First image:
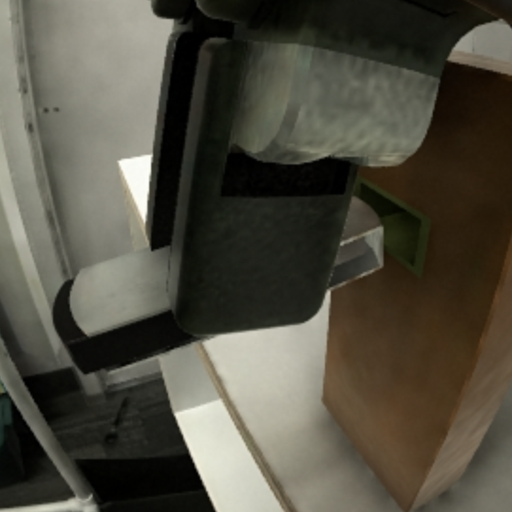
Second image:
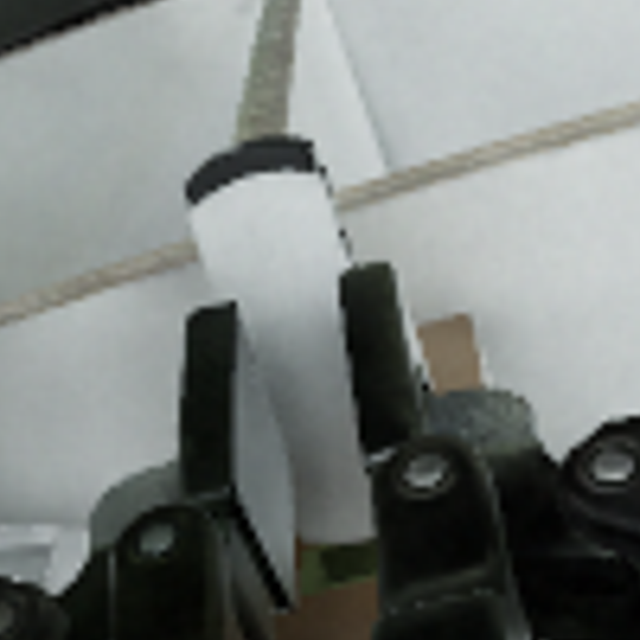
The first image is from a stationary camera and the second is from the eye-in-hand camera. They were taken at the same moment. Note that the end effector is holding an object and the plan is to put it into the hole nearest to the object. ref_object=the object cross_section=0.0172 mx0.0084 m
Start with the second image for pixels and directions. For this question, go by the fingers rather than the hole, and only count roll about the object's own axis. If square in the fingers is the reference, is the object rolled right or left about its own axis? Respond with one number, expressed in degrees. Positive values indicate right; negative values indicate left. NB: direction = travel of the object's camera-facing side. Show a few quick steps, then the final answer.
Across its leading end, its midline runs from (346, 543) to (396, 530)
Square in the fingers, that would run from (346, 543) to (396, 530)
So it's rolled about 0°
Answer: 0

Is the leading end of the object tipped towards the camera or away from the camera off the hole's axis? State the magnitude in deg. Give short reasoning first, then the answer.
If it were straight, the object would be seen about 59° from end-on
It's seen about 66° from end-on
Its tail end leans 66 - 59 = 7° away from the camera, so its leading end points towards the camera
Answer: towards, 7°

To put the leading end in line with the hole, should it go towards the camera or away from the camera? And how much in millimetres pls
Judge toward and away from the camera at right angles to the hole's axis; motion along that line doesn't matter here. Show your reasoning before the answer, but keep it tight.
The second image: leading end at (371, 536), hole at (380, 553)
The first image: leading end at (370, 218), hole at (386, 222)
Let g be the gap along the axis, d the offset away from the second image's camera, and s the offset to the right in the second image
s ≈ -0.4 mm
In the second image it looks 2.5 mm out along the axis: 0.85 g + 0.52 d = 2.5
In the first image it looks -1.5 mm across the axis (down is positive): 0.91 d - 0.42 s = -1.5
Solving: g = 4.1 mm, d = -1.8 mm
Answer: away, 1.8 mm
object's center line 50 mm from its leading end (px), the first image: (94, 317)
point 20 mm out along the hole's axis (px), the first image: (290, 247)
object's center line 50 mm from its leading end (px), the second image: (258, 189)
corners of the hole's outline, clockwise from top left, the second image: (317, 550), (442, 519), (445, 556), (316, 588)
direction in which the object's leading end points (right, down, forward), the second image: [0.30, 0.87, 0.40]
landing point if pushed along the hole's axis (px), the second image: (379, 561)
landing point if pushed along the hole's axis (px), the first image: (387, 213)
